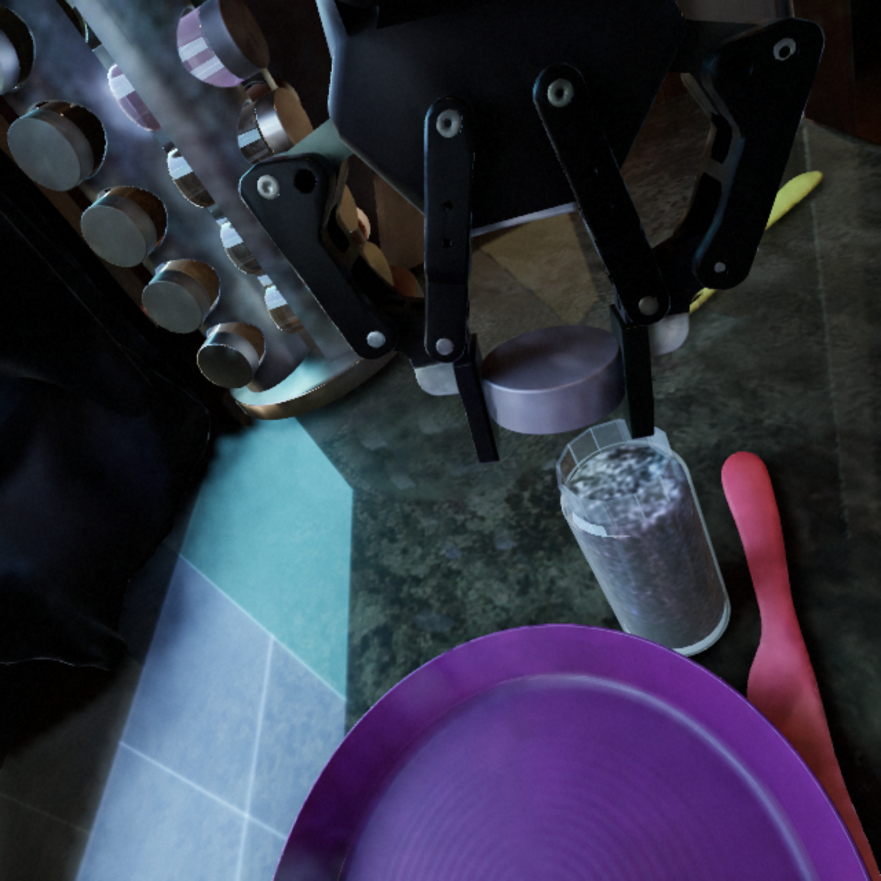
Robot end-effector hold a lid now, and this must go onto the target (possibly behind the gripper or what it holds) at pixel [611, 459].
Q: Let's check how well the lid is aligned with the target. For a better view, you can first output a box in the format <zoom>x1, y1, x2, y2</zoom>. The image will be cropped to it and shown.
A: <zoom>390, 270, 690, 570</zoom>
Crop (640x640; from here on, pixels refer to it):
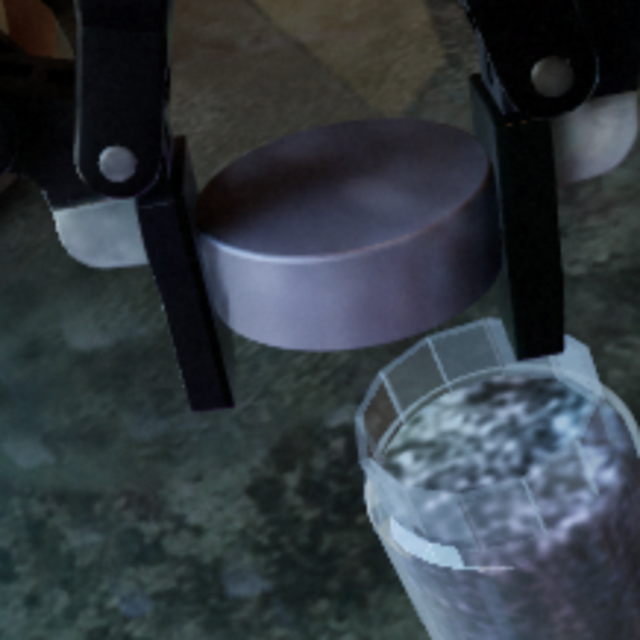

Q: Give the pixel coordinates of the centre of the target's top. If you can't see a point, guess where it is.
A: [472, 404]

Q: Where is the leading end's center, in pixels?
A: [354, 271]

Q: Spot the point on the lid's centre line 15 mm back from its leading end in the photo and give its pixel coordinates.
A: [338, 181]

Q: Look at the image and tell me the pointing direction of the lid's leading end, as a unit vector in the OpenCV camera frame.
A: [0.24, 0.82, 0.51]

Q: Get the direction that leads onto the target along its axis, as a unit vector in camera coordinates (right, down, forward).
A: [0.43, 0.69, 0.58]

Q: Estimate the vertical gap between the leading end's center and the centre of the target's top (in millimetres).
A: 21.3 mm

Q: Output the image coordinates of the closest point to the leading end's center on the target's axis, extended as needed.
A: [429, 301]

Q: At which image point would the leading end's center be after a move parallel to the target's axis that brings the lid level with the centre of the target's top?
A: [399, 370]

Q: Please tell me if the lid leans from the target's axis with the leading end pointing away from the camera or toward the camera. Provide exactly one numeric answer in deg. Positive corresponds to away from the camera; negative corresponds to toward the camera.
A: -7

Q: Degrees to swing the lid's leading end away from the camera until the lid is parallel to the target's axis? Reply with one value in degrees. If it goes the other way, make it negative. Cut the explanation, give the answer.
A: 7

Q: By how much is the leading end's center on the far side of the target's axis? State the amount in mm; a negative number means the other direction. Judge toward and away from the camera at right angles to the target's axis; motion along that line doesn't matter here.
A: 13.3

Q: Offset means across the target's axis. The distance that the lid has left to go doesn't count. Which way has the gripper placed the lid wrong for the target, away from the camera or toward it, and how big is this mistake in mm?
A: Away from the camera, 13.3 mm.

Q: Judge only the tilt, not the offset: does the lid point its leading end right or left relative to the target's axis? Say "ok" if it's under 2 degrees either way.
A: Left
